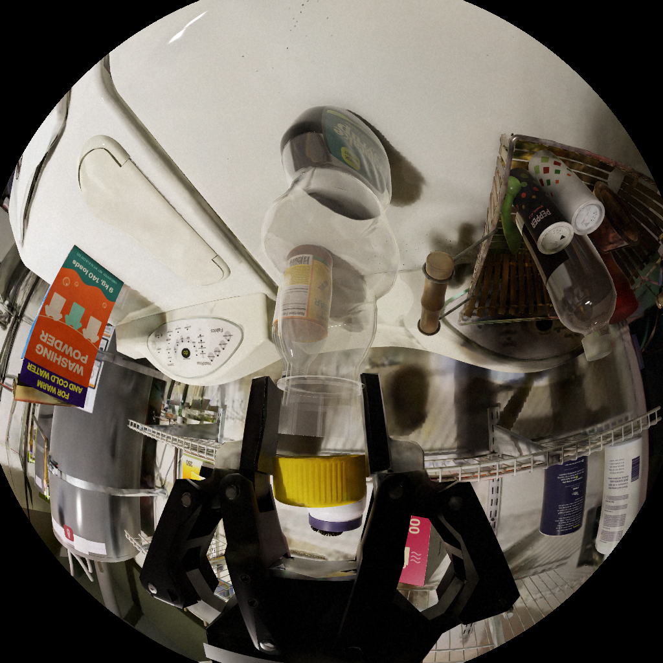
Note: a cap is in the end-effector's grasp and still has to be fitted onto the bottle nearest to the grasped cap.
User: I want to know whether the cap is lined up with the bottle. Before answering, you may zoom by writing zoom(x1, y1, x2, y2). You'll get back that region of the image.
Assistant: zoom(240, 410, 390, 560)
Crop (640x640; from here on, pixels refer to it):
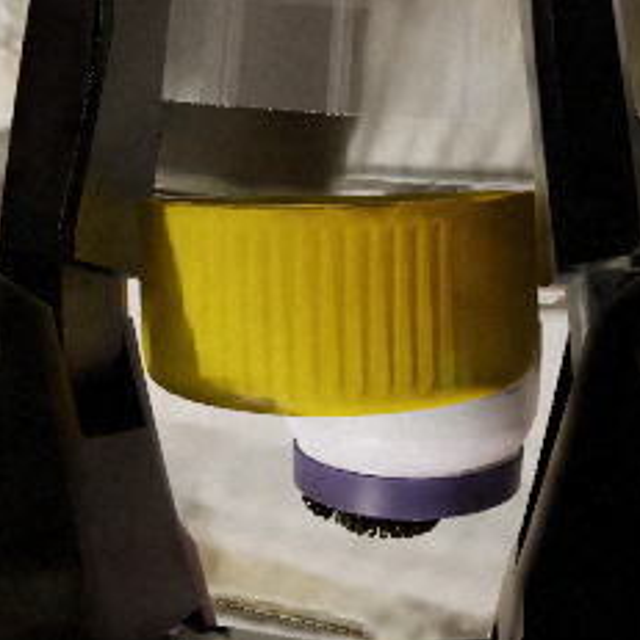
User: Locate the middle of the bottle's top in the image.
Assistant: (335, 115)
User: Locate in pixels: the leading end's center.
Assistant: (335, 199)
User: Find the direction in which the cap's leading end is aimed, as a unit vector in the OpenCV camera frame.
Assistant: [-0.04, -0.88, 0.46]
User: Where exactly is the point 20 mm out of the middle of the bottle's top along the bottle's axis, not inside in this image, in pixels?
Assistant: (321, 340)
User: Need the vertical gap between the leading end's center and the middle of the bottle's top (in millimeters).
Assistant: 7.7
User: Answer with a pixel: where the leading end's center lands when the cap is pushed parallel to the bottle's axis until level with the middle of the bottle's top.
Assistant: (340, 115)
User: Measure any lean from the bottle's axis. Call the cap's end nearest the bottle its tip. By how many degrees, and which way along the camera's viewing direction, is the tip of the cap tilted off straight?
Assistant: 3.4° away from the camera
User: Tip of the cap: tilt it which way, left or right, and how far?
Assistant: 5.2° to the right
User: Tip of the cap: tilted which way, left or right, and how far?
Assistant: 5.2° to the left
